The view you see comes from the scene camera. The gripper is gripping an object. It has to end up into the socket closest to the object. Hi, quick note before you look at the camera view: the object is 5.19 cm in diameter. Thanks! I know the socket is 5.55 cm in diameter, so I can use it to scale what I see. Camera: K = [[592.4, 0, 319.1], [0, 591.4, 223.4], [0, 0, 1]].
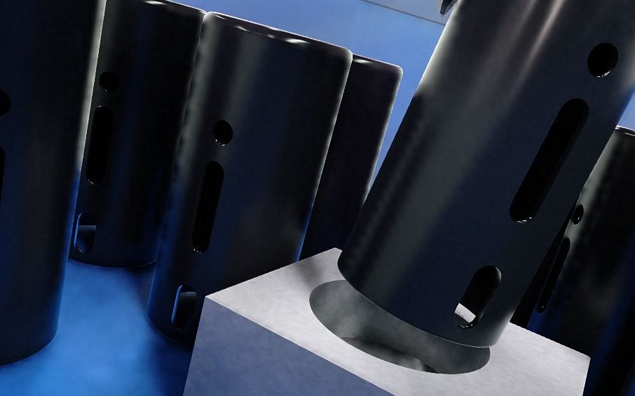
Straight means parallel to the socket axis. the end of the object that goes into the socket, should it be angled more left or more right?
right
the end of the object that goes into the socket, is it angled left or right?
left
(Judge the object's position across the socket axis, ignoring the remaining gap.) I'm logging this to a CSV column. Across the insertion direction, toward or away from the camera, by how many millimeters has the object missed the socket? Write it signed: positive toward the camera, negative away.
-2.0
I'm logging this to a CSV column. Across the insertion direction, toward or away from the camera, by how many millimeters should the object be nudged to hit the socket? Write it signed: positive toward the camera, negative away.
2.0
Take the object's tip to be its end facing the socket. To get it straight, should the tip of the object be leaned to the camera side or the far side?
Lean it 4.6° to the far side.
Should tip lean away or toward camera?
away
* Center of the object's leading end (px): [415, 299]
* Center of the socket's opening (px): [398, 320]
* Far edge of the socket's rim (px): [409, 291]
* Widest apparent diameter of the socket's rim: 190 px
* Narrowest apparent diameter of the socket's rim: 74 px
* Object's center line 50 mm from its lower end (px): [493, 145]
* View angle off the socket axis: 67.2°
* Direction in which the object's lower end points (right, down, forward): [-0.40, 0.89, 0.22]
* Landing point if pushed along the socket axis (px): [408, 321]
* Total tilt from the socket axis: 9.0°
